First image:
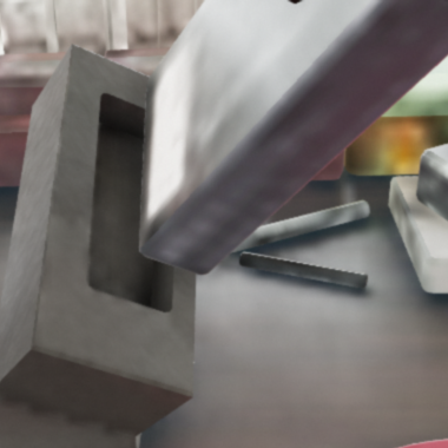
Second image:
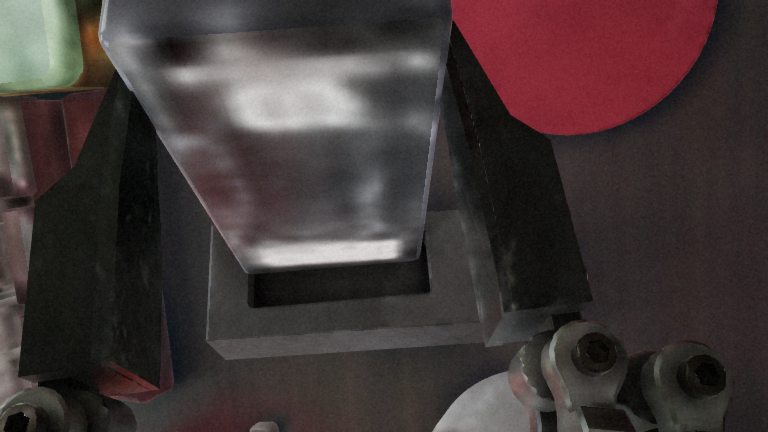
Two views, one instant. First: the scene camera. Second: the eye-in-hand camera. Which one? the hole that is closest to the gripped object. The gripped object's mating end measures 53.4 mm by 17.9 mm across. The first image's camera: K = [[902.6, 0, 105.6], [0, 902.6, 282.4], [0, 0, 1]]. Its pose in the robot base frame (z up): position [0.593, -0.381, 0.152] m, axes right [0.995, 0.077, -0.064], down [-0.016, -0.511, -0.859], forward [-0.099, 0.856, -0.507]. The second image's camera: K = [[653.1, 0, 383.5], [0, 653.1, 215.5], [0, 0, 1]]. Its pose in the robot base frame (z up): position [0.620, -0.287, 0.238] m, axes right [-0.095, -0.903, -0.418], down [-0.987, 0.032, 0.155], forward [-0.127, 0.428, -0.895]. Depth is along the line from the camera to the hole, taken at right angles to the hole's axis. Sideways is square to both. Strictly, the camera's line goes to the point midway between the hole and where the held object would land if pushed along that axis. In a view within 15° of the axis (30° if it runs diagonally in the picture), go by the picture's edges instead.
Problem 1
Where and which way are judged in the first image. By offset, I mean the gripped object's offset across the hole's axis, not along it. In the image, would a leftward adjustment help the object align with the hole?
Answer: Yes

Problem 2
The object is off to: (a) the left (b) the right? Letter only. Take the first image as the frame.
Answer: b

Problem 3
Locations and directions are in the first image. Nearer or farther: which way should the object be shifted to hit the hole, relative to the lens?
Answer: Nearer

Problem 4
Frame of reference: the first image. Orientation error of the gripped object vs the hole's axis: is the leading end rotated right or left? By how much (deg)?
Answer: Right, 1.1°

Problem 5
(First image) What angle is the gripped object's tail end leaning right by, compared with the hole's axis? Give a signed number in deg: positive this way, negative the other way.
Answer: -1.1

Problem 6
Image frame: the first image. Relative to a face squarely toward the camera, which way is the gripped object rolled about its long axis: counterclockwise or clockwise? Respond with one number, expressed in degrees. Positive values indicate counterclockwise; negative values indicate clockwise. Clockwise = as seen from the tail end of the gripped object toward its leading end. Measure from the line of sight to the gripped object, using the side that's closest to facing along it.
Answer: 29.1

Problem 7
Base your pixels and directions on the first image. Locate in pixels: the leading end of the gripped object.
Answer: [172, 175]

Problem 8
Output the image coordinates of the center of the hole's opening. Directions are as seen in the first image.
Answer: [134, 196]

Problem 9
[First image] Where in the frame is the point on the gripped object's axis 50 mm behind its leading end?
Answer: [297, 32]

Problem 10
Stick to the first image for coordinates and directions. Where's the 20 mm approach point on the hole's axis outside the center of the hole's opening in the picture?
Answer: [176, 149]

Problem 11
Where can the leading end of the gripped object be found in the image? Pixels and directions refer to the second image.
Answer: [332, 243]

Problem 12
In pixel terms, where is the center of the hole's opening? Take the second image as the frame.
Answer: [339, 267]

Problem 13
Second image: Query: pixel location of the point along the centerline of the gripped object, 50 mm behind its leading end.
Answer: [316, 168]

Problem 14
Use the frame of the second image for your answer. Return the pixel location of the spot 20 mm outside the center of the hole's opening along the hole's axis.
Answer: [334, 244]

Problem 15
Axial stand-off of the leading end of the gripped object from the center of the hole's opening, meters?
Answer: 0.010 m

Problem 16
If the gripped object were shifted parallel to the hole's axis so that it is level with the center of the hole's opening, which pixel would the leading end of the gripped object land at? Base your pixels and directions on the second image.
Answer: [334, 255]

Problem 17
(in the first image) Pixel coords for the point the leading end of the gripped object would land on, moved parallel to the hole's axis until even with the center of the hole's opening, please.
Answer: [151, 198]
